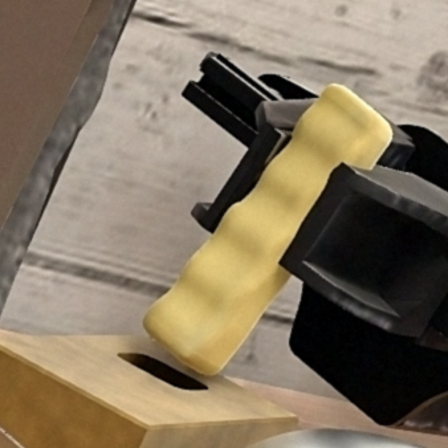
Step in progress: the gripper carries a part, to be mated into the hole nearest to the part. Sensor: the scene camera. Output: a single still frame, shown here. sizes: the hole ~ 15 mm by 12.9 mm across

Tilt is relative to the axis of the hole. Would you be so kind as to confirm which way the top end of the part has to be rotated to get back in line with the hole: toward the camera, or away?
Toward

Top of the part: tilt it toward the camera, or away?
Toward

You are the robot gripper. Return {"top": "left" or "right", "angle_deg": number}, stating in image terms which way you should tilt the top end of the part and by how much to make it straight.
{"top": "left", "angle_deg": 14}

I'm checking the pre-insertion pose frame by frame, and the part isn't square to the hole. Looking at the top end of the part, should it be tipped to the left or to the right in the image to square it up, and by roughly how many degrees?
To the left, about 14°

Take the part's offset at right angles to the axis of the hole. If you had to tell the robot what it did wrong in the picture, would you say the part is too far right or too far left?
I'd say it's too far right.

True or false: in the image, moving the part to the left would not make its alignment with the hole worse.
True
